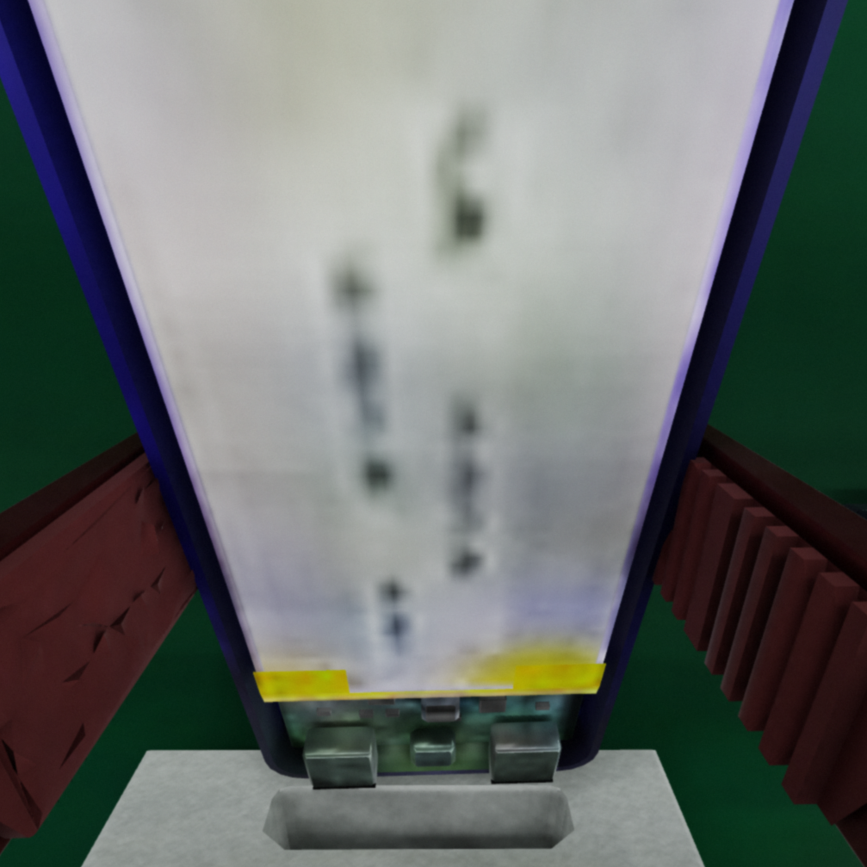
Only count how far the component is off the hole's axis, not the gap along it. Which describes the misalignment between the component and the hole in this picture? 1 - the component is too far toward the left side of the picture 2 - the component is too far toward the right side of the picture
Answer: 2
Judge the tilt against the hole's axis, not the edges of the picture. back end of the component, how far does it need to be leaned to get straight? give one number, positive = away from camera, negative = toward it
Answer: +11.9°
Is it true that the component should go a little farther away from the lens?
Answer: No
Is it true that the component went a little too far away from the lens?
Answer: Yes
